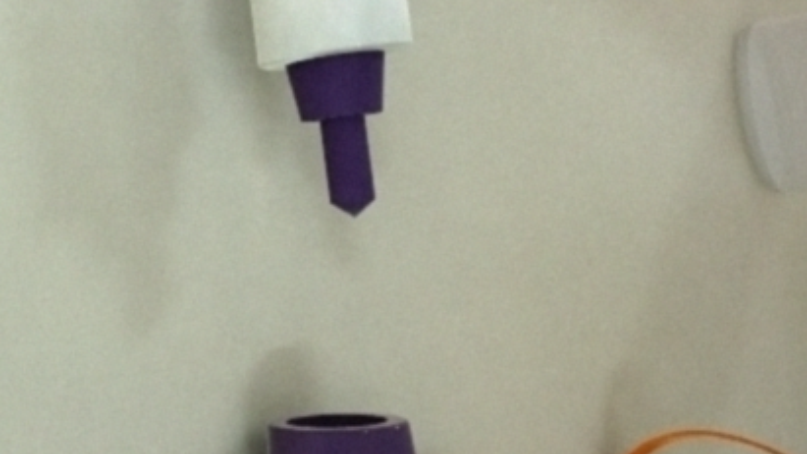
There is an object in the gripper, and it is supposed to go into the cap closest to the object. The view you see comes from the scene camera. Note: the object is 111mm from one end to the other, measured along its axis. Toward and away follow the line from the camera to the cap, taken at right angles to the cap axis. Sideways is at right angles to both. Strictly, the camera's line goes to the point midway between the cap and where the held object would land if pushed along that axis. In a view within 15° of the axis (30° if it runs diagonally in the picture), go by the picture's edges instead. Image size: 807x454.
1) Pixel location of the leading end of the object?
[355, 217]

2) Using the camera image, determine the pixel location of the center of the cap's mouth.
[335, 420]

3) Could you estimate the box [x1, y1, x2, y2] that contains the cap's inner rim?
[285, 414, 387, 427]

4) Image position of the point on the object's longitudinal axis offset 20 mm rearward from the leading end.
[333, 50]

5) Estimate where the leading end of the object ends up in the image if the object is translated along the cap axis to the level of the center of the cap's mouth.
[380, 420]

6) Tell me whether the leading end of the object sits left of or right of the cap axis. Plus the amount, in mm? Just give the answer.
right, 4.8 mm

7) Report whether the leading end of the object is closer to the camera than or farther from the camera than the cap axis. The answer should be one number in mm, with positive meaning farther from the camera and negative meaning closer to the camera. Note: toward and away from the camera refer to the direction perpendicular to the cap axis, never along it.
-1.0
